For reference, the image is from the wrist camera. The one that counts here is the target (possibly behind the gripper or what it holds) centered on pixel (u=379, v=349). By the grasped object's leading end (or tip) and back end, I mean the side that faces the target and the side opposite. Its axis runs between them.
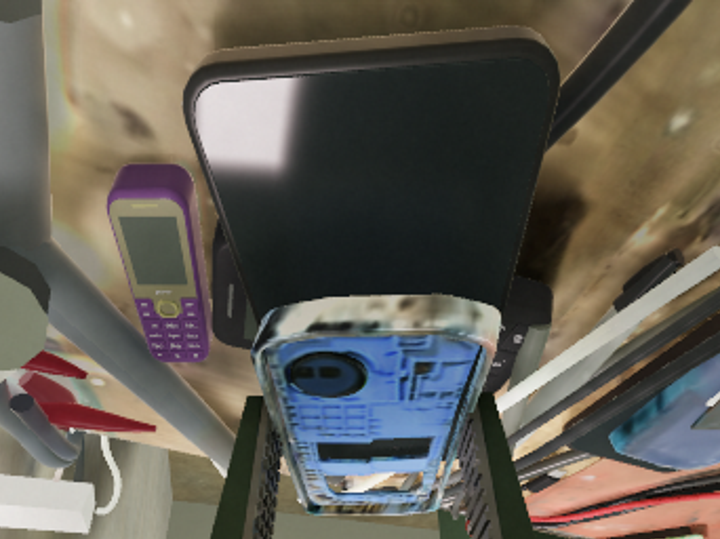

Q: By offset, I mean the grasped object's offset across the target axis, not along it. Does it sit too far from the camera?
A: Yes.
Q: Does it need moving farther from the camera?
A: No.
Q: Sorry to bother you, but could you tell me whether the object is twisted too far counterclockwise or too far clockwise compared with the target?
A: Clockwise
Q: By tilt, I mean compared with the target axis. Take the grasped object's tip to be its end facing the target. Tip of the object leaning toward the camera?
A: Yes
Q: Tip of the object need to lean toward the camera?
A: No
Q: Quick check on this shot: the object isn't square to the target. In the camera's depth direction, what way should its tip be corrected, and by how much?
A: Away from the camera, 4°
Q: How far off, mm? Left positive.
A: 1.6 mm
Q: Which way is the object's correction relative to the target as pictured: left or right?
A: Right
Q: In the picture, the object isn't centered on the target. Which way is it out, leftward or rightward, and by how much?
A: Leftward, 1.6 mm
